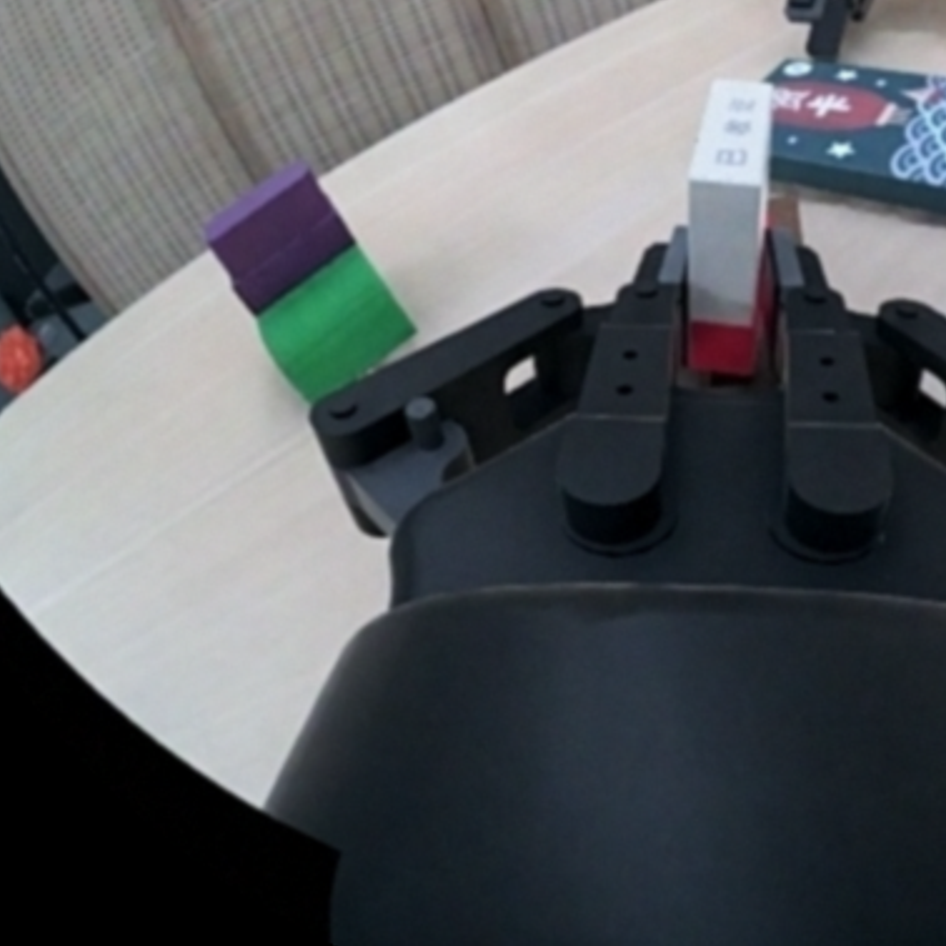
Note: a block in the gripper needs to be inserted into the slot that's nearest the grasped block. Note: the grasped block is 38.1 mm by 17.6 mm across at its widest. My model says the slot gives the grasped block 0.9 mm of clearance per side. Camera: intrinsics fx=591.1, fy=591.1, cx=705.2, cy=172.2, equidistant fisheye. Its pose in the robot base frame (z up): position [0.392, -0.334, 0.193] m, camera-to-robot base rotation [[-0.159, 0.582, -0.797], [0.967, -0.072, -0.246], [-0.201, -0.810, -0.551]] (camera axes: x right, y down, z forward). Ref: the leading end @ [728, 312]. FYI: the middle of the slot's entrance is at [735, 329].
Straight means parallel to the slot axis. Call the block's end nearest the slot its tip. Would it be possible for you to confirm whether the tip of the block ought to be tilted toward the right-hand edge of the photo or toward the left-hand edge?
It ought to be tilted toward the right-hand edge.

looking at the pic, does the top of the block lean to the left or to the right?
right

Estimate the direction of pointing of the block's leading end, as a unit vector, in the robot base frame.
[-0.10, -0.21, -0.97]

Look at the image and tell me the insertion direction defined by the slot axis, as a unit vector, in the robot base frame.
[0.00, 0.00, -1.00]

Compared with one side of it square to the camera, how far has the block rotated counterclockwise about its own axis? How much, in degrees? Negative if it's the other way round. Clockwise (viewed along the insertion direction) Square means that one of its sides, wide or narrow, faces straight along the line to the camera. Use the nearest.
-5.6

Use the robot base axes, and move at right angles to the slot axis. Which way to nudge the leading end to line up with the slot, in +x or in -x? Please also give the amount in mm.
+x, 0.2 mm

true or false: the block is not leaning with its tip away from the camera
false

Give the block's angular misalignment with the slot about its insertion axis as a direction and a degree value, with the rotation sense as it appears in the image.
clockwise 6.9 deg

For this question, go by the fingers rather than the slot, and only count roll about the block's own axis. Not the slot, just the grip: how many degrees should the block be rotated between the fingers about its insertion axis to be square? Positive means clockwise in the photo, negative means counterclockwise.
-5.9°
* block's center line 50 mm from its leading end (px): [733, 181]
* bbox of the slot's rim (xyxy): [698, 276, 771, 388]
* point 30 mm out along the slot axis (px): [716, 253]
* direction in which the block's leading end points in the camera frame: [0.01, 0.74, 0.67]
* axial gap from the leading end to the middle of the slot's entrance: 6.9 mm
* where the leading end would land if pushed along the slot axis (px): [732, 328]
